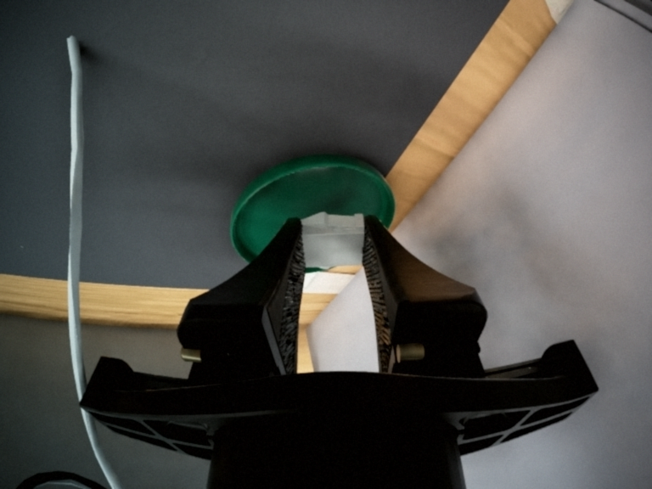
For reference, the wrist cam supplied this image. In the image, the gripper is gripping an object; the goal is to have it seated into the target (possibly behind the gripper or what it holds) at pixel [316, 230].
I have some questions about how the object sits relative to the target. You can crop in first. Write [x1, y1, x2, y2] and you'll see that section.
[120, 0, 490, 370]
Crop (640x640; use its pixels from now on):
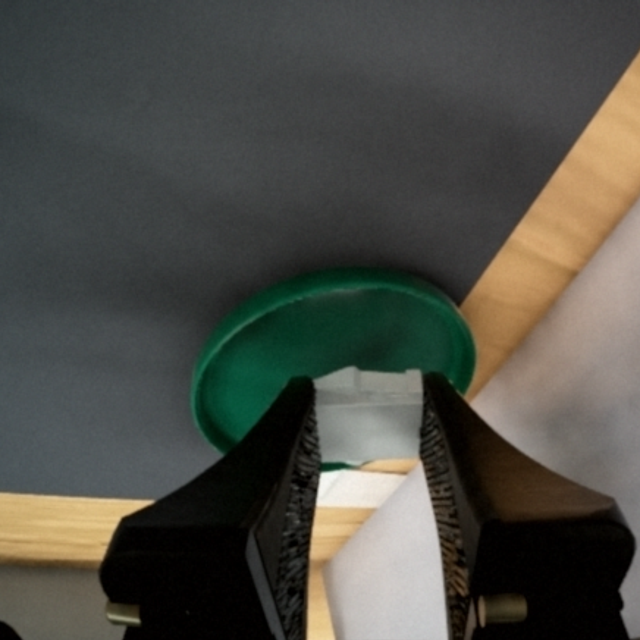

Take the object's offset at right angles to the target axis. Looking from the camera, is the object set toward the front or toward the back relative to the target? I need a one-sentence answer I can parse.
It is set toward the front.

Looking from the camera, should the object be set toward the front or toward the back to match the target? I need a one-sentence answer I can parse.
It should be set toward the back.

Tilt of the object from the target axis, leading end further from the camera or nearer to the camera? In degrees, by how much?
Further, 8°

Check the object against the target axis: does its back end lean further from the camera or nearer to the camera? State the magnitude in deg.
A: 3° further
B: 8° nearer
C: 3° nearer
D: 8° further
B
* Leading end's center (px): [367, 406]
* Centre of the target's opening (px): [339, 398]
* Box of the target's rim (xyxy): [197, 289, 472, 472]
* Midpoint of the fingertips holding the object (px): [368, 411]
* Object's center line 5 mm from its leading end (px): [367, 421]
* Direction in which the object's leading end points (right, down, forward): [-0.01, -0.76, 0.64]
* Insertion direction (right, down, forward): [-0.22, -0.80, 0.55]
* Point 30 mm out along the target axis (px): [362, 484]
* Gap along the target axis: 16.8 mm
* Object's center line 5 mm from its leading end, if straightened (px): [371, 422]
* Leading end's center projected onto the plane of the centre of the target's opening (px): [352, 358]
